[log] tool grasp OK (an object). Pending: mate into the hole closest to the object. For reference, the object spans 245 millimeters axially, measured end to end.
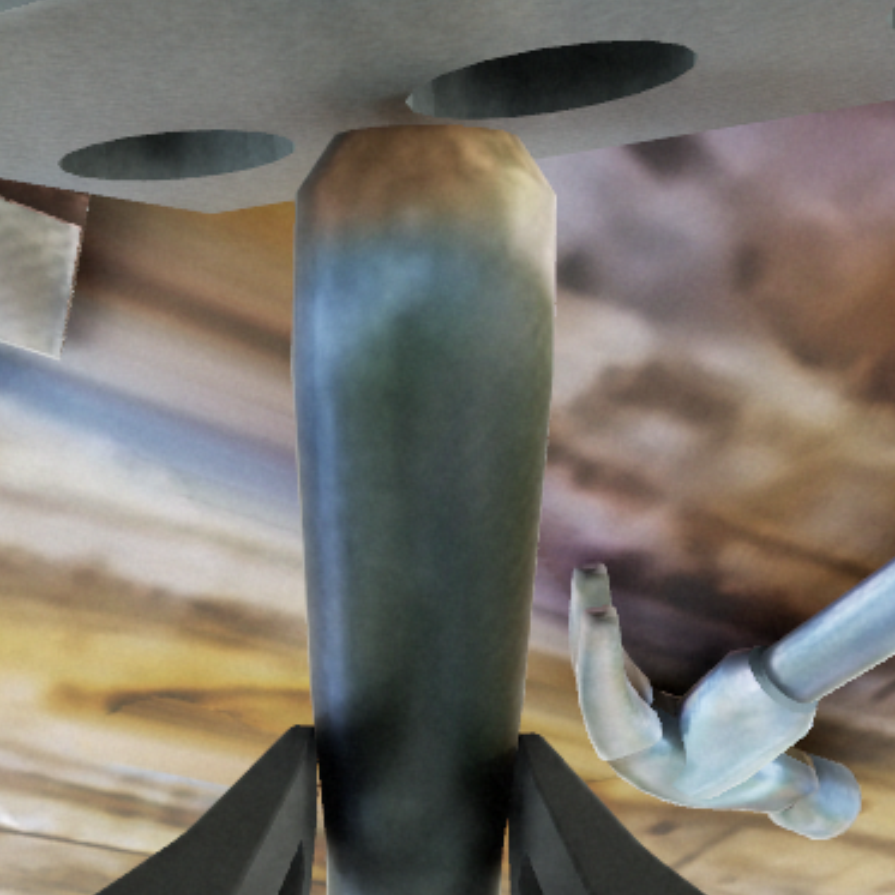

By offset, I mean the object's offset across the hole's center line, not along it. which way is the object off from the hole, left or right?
left
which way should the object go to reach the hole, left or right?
right
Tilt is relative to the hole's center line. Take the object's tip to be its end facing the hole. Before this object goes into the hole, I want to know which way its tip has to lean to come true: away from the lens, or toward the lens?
Away from the lens
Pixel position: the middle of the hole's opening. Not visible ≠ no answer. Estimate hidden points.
[547, 84]
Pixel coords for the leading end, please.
[424, 139]
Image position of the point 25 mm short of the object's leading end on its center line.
[420, 399]
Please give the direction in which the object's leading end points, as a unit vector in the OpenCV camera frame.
[0.01, -0.93, -0.37]
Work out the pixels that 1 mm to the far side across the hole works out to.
2.8
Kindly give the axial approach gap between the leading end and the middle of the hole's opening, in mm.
3.6
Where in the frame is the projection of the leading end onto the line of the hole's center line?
[548, 126]
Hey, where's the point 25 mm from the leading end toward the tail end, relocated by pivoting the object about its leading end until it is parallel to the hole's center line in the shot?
[444, 399]
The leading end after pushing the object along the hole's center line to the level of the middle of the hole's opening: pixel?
[421, 97]
